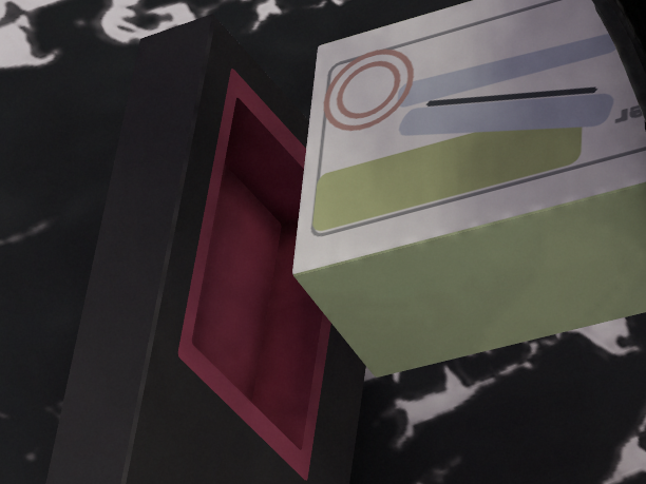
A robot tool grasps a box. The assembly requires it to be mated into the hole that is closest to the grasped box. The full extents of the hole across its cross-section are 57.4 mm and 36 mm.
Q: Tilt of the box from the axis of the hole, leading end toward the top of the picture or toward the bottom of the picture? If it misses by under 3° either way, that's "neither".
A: neither

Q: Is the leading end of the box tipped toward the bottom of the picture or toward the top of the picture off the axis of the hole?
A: Up

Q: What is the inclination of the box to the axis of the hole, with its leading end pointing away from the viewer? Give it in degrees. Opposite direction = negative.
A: -5.2

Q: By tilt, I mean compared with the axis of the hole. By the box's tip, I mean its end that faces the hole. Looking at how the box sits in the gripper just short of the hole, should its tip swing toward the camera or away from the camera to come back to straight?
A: Its tip should swing 5.2° away from the camera.

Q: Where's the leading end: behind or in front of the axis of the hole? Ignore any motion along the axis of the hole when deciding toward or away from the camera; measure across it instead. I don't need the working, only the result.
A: In front

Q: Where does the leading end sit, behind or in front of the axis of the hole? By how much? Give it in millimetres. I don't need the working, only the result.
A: In front, 7.7 mm

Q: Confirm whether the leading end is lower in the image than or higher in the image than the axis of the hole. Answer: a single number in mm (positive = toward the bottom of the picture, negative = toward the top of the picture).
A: -6.7

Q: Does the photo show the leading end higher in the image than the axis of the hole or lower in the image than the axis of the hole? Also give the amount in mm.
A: Higher, 6.7 mm
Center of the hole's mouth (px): (268, 271)
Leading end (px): (345, 210)
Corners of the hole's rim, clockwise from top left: (236, 95), (339, 207), (301, 451), (191, 342)
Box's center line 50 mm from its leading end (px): (603, 140)
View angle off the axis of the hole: 59.8°
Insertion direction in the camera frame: [-0.83, 0.25, 0.50]
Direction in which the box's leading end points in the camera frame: [-0.88, 0.24, 0.41]
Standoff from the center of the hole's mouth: 23.3 mm
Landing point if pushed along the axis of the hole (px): (237, 242)
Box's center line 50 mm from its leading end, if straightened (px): (592, 135)
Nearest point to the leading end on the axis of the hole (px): (375, 240)
